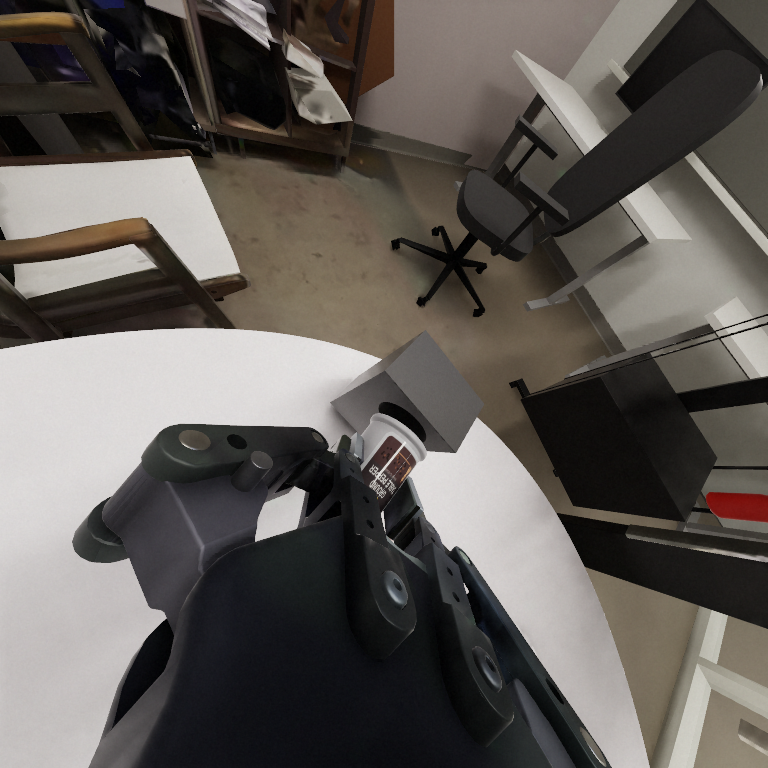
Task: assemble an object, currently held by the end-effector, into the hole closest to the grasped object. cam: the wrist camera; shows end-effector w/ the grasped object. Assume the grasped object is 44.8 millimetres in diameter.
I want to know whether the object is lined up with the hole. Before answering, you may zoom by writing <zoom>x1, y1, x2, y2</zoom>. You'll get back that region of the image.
<zoom>340, 320, 510, 490</zoom>
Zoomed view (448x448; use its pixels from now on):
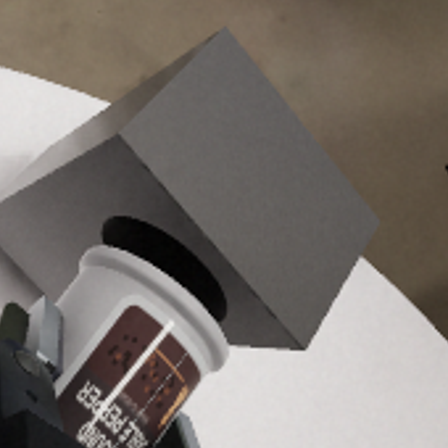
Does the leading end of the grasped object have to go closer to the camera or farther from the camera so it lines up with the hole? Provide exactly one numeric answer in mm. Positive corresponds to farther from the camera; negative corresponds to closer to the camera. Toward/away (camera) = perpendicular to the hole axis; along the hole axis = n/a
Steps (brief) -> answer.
Leading end at [155, 303], hole at [161, 272]
Gap along the axis ≈ 16.2 mm
Pushed straight in, it lands at [189, 259]
Its miss has a component of 27.9 px closer to the camera
Scale that way ≈ 1.52 px/mm
Offset = 27.9 / 1.52 = 18.4 mm
So: 18.4
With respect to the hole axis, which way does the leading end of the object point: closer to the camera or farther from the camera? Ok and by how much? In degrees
Closer, 3 degrees
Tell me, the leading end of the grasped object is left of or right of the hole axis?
Right
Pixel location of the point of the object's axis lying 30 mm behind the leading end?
[81, 400]
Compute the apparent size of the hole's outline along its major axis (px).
154 px
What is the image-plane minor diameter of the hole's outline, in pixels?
63 px
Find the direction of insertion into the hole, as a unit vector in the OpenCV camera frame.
[0.60, -0.63, 0.48]
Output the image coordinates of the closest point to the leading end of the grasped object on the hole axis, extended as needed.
[128, 312]
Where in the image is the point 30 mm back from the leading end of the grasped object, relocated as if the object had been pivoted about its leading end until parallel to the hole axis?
[82, 399]
